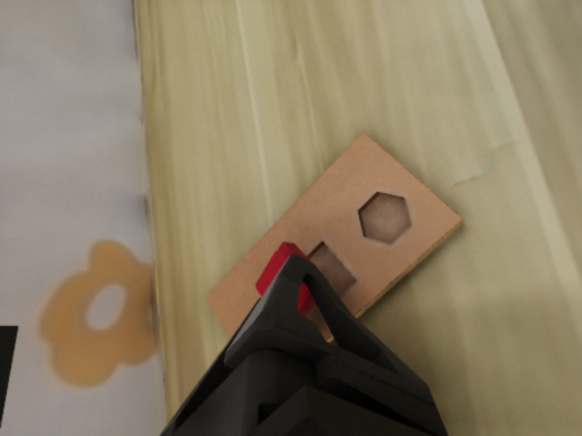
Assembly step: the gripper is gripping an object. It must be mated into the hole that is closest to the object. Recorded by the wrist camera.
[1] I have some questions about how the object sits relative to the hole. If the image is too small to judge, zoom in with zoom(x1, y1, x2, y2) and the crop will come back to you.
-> zoom(240, 220, 400, 380)
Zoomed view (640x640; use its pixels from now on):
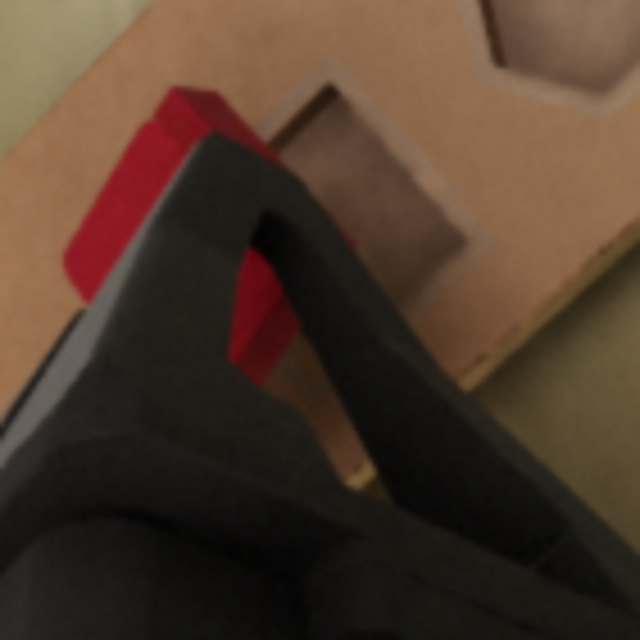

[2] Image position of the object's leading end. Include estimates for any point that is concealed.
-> [226, 254]

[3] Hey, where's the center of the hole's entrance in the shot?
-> [322, 229]

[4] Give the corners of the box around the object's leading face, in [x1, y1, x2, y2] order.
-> [111, 89, 361, 429]

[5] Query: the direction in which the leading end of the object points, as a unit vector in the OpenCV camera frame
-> [0.68, 0.13, 0.72]

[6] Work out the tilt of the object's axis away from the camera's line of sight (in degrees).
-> 42

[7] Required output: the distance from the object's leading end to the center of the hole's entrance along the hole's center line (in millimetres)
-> 35.3

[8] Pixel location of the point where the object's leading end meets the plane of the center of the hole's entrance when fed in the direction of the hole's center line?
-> [323, 249]

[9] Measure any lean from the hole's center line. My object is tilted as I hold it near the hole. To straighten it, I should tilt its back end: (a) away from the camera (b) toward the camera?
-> b

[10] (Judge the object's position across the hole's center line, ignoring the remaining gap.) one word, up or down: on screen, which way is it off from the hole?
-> down

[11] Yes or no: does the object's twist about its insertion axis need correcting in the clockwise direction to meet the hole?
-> Yes

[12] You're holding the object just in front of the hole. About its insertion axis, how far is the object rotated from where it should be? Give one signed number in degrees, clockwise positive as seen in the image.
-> -8°
